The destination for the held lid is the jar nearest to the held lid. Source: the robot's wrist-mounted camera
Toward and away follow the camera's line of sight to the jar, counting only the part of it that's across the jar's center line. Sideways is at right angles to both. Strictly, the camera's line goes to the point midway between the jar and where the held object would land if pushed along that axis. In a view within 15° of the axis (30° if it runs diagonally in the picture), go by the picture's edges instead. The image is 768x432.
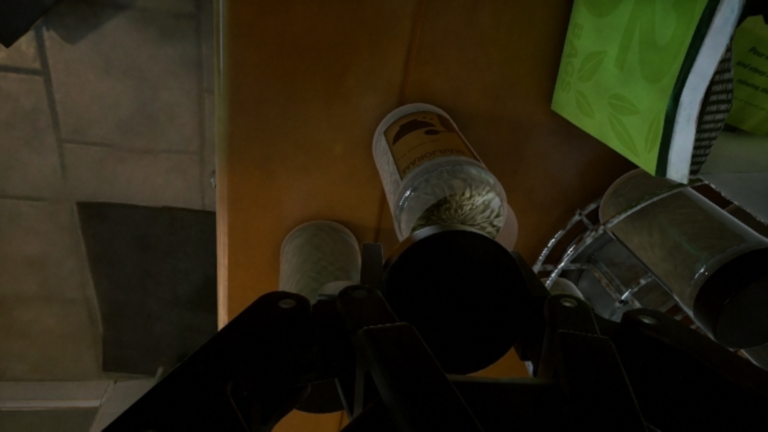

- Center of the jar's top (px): (454, 224)
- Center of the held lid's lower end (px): (446, 293)
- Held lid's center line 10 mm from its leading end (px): (453, 302)
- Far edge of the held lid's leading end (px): (476, 351)
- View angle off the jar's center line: 36°

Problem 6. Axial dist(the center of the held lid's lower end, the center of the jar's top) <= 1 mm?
No
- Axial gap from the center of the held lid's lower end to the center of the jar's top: 3.2 cm

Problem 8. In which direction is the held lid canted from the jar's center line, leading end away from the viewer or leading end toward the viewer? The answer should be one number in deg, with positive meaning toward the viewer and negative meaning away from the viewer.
-24

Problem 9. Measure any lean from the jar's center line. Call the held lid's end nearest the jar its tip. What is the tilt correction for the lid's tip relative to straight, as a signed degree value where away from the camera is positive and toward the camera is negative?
-24°
